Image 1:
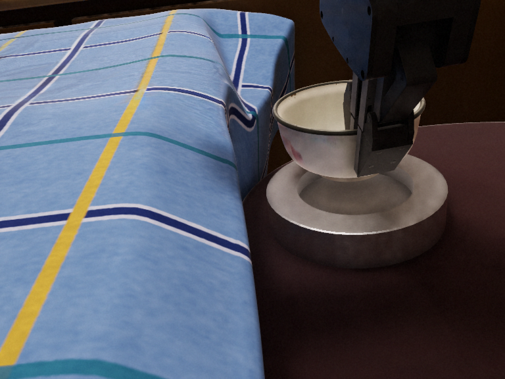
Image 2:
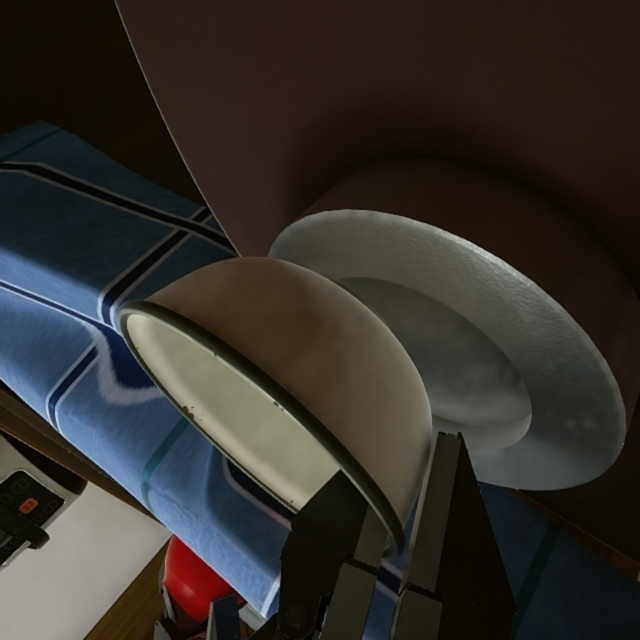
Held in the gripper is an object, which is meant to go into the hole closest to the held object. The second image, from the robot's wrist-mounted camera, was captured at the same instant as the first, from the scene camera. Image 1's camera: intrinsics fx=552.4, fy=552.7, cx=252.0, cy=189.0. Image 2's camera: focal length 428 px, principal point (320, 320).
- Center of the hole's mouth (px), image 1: (354, 184)
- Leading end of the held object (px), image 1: (348, 166)
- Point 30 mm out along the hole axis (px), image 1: (353, 146)
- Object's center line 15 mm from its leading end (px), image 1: (348, 148)
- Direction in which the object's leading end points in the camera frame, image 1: [0.11, 0.88, 0.46]
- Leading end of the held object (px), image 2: (340, 331)
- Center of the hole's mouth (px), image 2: (405, 371)
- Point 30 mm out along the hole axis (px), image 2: (359, 439)
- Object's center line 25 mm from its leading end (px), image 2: (297, 381)
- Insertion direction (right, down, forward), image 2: [0.58, -0.66, 0.48]
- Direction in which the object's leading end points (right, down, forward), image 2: [0.59, -0.65, 0.47]
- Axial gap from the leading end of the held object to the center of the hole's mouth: 1.3 mm
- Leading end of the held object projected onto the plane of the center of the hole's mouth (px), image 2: (342, 329)
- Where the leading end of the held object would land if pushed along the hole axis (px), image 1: (348, 167)
